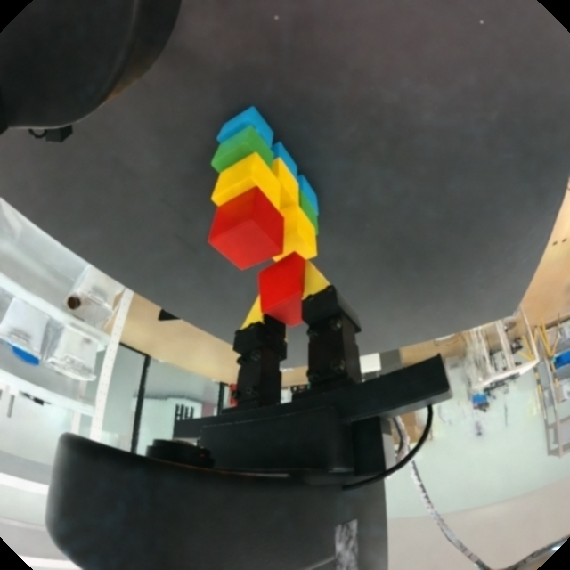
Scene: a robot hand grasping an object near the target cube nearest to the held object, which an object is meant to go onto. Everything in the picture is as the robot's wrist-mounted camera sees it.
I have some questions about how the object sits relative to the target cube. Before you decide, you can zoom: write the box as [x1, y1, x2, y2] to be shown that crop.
[220, 190, 370, 340]
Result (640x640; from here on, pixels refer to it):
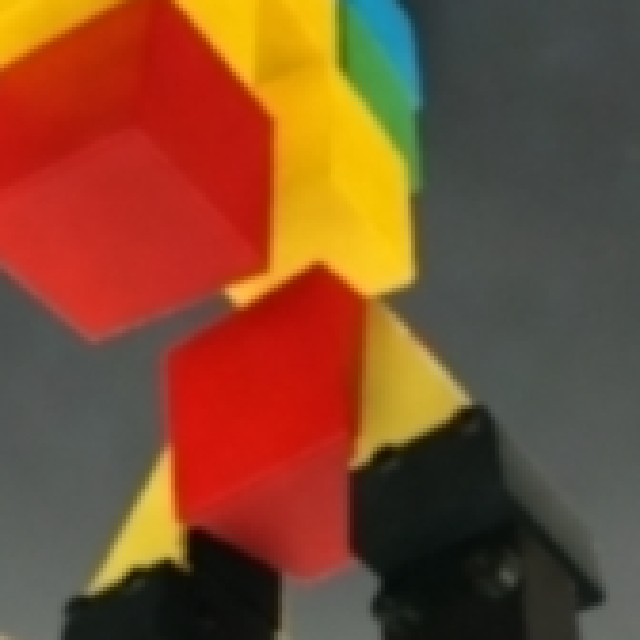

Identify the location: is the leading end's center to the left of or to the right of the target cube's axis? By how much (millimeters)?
1 mm right

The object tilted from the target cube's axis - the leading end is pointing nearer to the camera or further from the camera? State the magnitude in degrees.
1° further

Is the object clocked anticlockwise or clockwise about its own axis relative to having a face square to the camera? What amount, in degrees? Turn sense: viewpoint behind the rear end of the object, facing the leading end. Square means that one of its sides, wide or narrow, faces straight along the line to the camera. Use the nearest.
33° anticlockwise

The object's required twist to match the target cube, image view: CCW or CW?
CW

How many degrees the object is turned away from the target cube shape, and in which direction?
8° counterclockwise

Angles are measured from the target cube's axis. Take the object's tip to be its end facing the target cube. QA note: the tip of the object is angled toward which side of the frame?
Left

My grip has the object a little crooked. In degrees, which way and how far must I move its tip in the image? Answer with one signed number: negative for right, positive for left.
-7°

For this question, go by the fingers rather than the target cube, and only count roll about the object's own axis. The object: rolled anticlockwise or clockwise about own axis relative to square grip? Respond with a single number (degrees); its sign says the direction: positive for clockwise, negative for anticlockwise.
0

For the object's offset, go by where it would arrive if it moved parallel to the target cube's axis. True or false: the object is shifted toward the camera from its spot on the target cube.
True
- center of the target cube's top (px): (296, 261)
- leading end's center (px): (300, 349)
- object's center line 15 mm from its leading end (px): (312, 430)
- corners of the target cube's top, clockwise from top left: (169, 239), (333, 174), (417, 284), (265, 335)
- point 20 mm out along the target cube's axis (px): (295, 358)
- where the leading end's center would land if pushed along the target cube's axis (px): (301, 244)
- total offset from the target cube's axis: 4 mm
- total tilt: 7°
